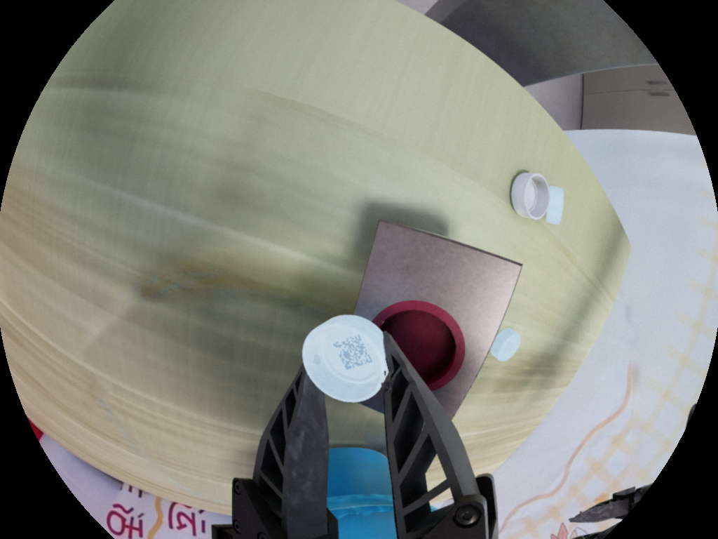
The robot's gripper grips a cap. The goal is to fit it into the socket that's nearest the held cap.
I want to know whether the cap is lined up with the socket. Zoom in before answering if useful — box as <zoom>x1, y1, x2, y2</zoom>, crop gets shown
<zoom>250, 200, 490, 440</zoom>
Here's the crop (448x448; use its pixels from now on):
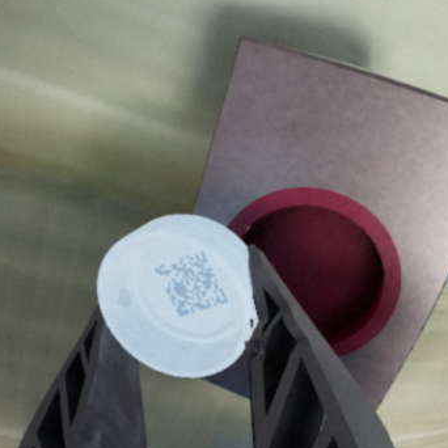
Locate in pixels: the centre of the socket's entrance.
(305, 280)
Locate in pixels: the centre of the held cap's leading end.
(192, 283)
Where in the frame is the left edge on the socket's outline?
(229, 271)
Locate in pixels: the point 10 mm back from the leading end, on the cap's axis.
(173, 303)
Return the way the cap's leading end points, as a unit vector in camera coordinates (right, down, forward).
[0.35, -0.11, 0.93]
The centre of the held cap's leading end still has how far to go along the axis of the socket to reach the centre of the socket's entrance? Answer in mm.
13.6 mm
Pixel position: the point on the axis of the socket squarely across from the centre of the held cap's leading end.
(294, 306)
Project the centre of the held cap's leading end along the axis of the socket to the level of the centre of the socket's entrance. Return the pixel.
(214, 261)
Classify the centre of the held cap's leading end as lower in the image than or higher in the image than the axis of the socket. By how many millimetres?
Higher, 2.1 mm
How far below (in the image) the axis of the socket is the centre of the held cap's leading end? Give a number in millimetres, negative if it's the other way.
-2.1
